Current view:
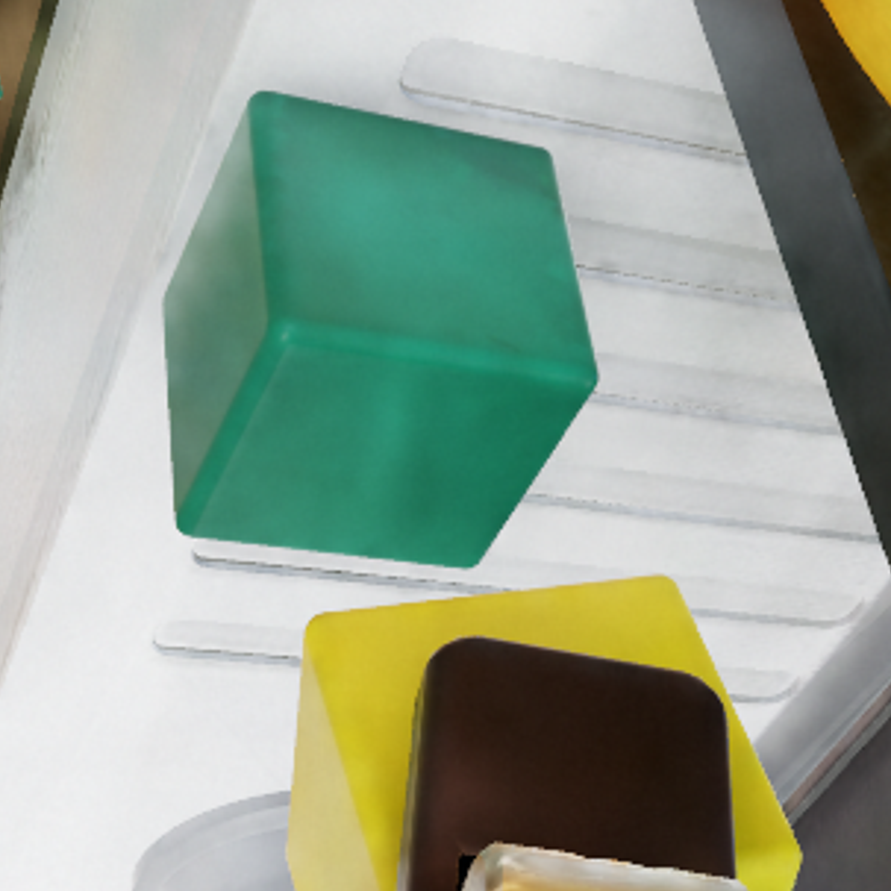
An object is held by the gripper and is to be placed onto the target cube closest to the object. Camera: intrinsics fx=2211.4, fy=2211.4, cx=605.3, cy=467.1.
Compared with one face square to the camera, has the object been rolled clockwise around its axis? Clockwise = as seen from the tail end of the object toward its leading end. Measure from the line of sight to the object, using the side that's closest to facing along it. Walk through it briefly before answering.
Across its leading end, its midline runs from [289, 735] to [647, 688]
Square to the camera, that would run from [296, 774] to [647, 649]
So it's rolled about 19° clockwise
Answer: Yes

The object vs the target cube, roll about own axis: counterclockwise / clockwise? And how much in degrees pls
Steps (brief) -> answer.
Across its leading end, its midline runs from [289, 735] to [647, 688]
Matched to the target cube, that would run from [297, 704] to [635, 717]
So it's rolled about 14° counterclockwise
Answer: Counterclockwise, 14°

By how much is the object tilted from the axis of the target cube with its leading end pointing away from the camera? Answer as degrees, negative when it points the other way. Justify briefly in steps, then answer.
If it were straight, the object would be seen about 60° from end-on
It's seen about 51° from end-on
Its tail end leans 60 - 51 = 9° towards the camera, so its leading end points away from the camera
Answer: +9

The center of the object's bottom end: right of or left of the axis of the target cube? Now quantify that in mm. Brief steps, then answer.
Leading end at [473, 711], target cube at [387, 465]
Gap along the axis ≈ 25.5 mm
Pushed straight on, it lands at [430, 461]
Its miss has a component of 42.9 px right
Scale that way ≈ 11.54 px/mm
Offset = 42.9 / 11.54 = 3.7 mm
Answer: Right, 3.7 mm

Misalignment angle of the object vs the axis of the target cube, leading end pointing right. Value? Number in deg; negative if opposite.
-7

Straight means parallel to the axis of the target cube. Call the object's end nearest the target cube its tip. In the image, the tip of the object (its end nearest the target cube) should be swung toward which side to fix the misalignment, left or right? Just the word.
right

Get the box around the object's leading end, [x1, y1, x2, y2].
[279, 562, 678, 852]

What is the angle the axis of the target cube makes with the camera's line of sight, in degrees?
53°

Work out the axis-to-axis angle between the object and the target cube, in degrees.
11°
